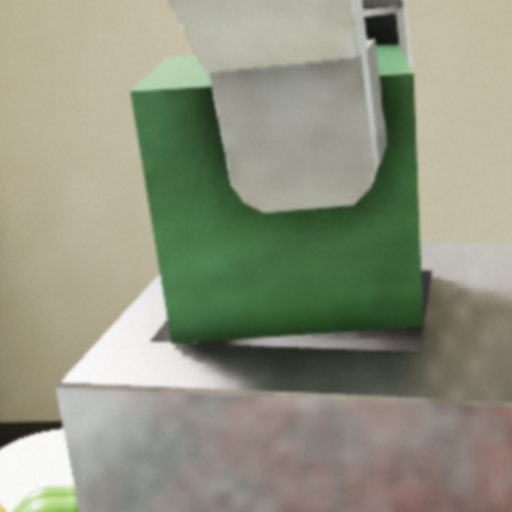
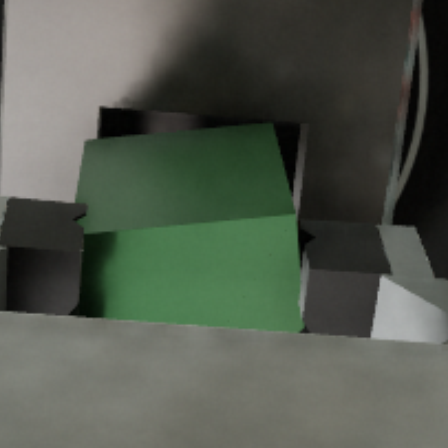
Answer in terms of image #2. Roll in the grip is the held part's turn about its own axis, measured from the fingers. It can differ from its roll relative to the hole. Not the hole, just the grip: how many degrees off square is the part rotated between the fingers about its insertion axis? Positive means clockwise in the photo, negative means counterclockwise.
-10°
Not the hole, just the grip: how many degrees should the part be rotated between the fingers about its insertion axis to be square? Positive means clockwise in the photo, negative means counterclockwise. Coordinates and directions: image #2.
10°
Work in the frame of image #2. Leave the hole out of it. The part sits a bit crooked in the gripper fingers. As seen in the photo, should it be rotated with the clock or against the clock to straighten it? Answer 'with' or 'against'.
with
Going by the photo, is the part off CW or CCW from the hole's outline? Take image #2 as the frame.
It's off 10° CCW.
